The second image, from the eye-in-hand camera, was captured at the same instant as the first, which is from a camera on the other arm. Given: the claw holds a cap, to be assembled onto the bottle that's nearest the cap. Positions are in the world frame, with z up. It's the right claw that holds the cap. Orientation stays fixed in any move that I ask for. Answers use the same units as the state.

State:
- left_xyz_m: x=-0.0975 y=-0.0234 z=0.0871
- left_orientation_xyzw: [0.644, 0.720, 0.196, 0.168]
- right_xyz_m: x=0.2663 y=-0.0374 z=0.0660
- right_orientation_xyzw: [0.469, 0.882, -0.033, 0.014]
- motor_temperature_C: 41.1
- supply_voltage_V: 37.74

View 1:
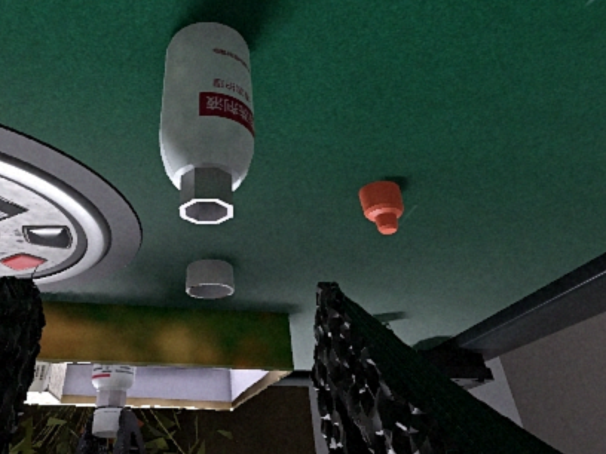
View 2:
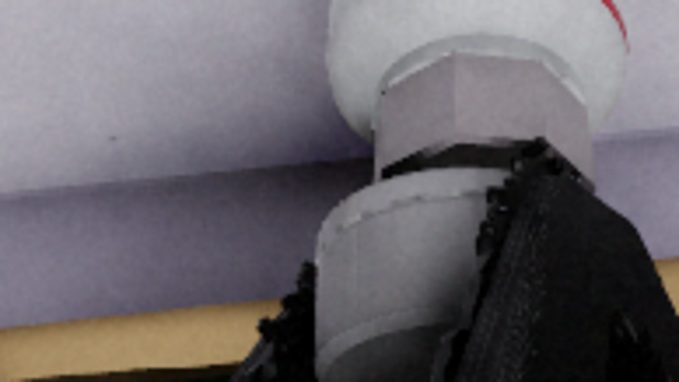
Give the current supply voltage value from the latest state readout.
37.74 V
